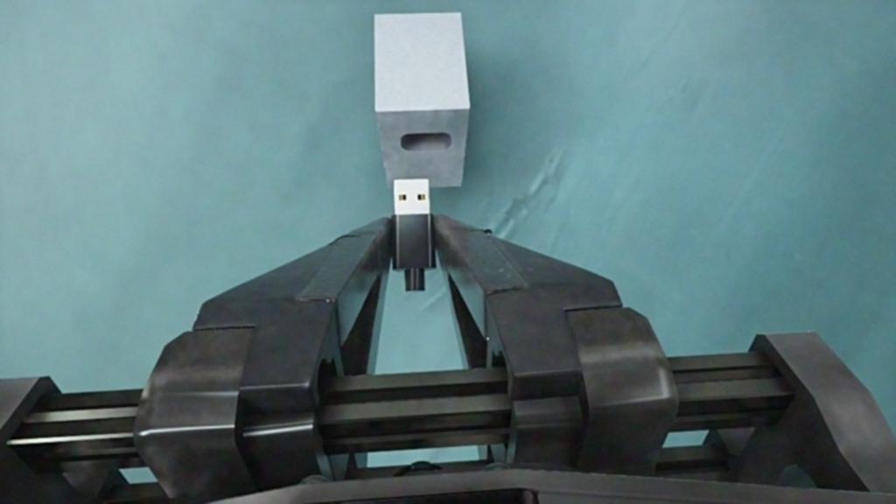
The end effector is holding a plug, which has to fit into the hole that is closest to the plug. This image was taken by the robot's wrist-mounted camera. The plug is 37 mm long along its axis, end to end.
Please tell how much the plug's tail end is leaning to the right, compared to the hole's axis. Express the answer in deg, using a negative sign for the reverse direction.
-0.4

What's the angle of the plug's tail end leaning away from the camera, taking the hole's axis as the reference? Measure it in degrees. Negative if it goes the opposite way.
12.7

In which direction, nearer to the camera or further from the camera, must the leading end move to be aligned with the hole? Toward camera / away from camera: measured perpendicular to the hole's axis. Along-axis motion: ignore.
Nearer

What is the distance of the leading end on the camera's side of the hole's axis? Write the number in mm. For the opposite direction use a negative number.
-2.8

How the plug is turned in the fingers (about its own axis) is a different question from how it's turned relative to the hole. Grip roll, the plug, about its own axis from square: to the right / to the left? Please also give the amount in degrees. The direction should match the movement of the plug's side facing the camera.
Right, 1.5°
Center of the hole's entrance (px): (426,142)
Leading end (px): (411,181)
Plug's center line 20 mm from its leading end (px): (413,240)
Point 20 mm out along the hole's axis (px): (428,193)
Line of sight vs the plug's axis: 71.6°
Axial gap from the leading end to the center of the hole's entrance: 13.9 mm
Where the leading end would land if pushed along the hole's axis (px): (410,147)
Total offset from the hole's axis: 6.2 mm
